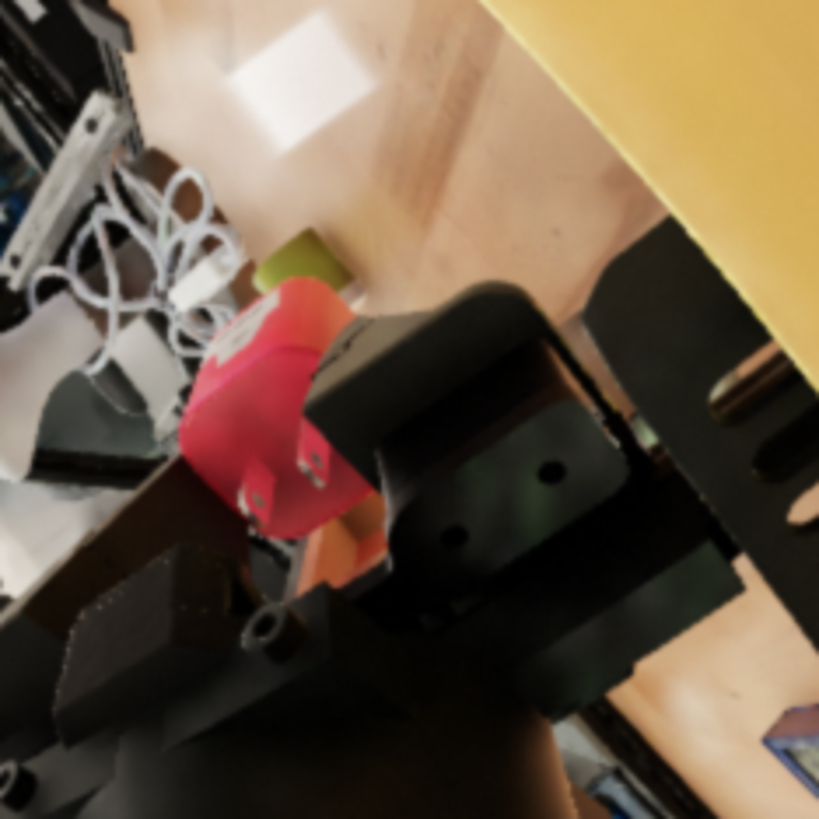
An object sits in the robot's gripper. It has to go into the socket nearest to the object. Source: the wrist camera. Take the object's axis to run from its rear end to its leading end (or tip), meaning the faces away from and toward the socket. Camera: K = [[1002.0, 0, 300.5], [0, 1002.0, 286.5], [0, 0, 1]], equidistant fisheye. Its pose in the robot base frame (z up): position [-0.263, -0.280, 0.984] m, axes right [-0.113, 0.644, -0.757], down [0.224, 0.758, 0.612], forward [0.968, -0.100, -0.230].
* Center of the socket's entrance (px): (387, 504)
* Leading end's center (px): (348, 461)
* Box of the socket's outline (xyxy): [309, 423, 462, 595]
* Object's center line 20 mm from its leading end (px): (283, 390)
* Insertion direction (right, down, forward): [0.60, 0.79, 0.12]
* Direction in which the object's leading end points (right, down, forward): [0.65, 0.73, 0.22]
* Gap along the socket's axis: 10.6 mm
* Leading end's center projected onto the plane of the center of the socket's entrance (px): (380, 500)
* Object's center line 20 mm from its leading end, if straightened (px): (287, 383)
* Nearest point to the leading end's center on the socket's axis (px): (355, 464)
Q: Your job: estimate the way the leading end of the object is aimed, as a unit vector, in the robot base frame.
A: [0.30, 0.95, -0.09]
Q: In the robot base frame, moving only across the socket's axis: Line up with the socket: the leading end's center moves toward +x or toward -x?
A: -x
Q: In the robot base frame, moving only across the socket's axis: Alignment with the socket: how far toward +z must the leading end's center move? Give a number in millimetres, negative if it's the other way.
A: +0.1
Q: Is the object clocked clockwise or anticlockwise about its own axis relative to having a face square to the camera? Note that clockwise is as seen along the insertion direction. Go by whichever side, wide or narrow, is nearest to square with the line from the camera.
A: Clockwise
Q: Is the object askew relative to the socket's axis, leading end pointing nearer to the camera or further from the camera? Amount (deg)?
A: 6° further
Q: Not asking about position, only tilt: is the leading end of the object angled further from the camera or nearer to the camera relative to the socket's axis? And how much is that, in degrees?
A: 6° further
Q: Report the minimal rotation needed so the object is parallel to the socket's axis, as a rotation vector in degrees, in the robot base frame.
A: [5, -1, 5]
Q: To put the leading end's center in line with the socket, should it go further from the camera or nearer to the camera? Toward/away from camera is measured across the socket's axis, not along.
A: Nearer
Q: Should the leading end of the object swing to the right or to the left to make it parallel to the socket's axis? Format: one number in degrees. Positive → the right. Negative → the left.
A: -4
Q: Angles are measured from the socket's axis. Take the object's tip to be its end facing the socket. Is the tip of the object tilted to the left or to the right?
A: The tip is tilted to the right.
